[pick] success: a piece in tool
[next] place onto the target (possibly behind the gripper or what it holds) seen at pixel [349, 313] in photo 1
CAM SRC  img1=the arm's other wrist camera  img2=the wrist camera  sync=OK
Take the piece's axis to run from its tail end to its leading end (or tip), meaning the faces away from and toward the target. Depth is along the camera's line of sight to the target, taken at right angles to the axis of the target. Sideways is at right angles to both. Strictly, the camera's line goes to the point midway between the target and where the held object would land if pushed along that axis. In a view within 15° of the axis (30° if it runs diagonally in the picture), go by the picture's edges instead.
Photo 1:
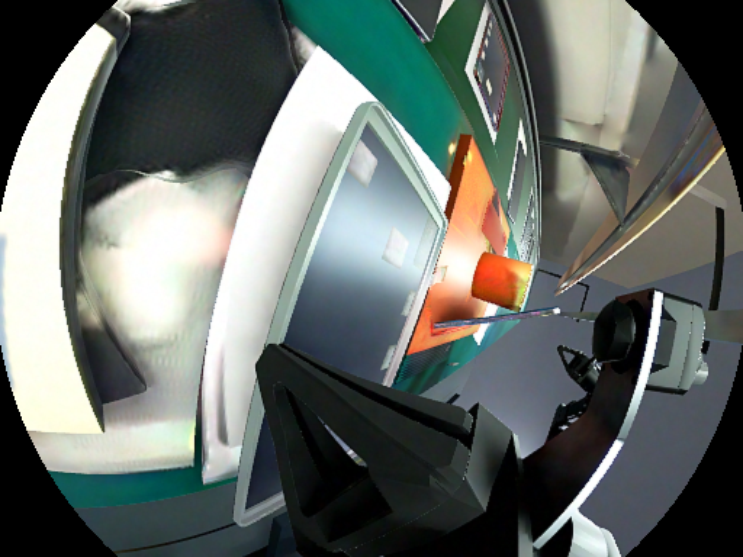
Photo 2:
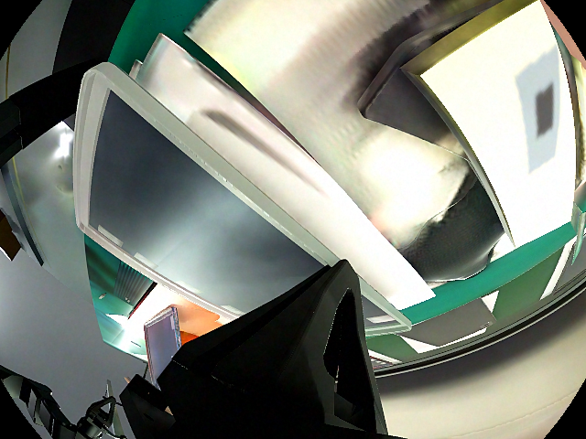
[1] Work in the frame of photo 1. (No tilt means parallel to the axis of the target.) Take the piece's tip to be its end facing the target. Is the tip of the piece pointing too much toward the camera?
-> Yes

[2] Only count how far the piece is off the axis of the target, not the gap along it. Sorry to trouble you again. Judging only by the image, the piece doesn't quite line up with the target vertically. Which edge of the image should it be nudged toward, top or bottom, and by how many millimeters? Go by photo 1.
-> Top, 21.5 mm

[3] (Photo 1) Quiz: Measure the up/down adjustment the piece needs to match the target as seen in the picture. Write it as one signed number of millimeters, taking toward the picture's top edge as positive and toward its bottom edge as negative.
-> +21.5 mm

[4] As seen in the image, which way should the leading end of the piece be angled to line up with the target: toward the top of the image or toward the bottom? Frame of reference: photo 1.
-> top

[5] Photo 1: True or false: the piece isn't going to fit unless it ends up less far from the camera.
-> False

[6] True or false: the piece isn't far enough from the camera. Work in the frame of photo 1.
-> True

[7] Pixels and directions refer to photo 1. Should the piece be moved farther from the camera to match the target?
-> Yes

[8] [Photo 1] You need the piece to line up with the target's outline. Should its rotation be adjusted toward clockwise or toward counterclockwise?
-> It should be adjusted toward counterclockwise.

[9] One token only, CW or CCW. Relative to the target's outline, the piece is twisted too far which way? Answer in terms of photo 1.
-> CW

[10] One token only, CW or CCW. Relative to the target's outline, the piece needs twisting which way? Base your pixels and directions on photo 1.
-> CCW
